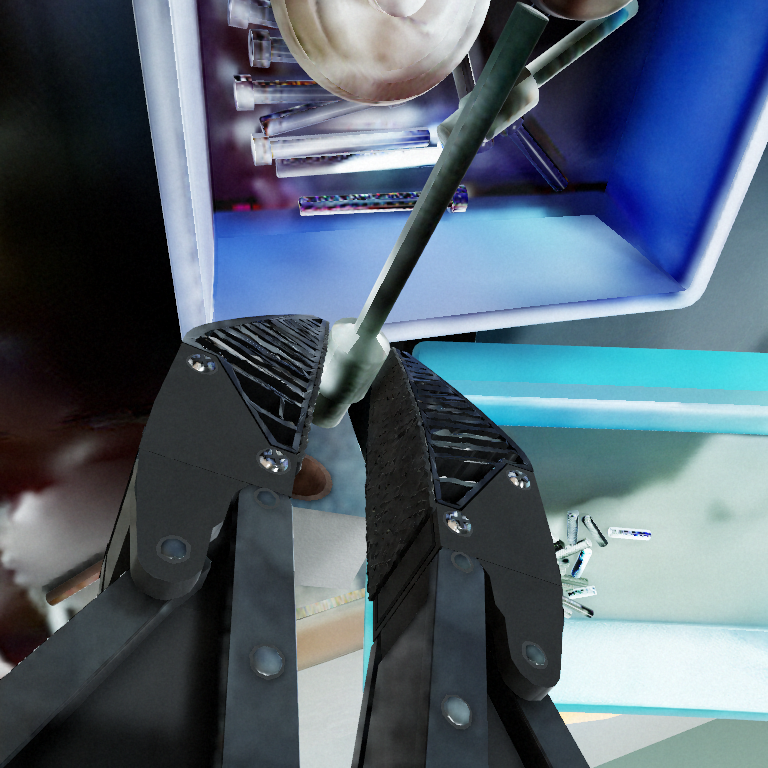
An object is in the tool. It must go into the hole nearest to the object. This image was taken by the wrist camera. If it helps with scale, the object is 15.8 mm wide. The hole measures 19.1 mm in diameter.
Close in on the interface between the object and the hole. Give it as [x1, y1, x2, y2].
[180, 170, 550, 540]
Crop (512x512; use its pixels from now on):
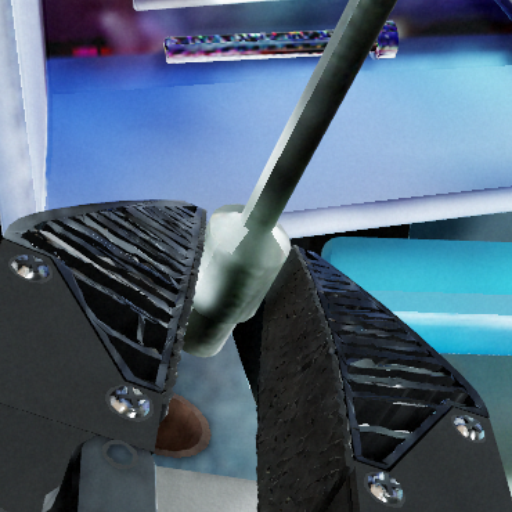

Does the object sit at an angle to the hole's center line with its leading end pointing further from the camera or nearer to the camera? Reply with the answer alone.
Further

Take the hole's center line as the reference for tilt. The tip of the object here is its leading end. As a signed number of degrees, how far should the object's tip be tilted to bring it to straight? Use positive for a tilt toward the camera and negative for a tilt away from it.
+16°

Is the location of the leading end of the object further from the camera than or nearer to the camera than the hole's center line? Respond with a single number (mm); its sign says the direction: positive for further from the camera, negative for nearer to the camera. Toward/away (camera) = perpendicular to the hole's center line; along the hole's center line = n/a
3.3

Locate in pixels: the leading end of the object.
(197, 336)

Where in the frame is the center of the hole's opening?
(160, 419)

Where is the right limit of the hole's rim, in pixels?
(202, 438)

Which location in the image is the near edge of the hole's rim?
(148, 445)

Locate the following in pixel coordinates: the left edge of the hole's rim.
(118, 401)

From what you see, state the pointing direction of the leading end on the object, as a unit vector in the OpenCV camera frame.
[-0.39, 0.65, 0.65]

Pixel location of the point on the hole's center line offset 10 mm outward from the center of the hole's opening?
(176, 383)

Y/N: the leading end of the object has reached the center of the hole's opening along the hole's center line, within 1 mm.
No

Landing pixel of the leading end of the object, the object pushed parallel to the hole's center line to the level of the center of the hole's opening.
(163, 411)

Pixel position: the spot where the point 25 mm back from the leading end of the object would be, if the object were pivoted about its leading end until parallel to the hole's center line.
(243, 234)

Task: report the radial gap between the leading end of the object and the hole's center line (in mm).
3.3
